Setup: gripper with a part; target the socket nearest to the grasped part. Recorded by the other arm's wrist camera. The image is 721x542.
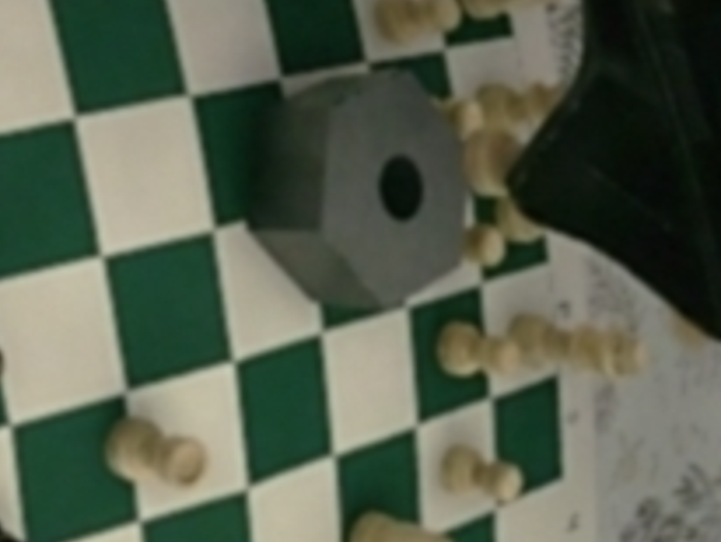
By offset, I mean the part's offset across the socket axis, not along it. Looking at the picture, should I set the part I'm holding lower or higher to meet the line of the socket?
lower

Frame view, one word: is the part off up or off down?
up

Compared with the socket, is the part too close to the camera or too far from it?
Too far
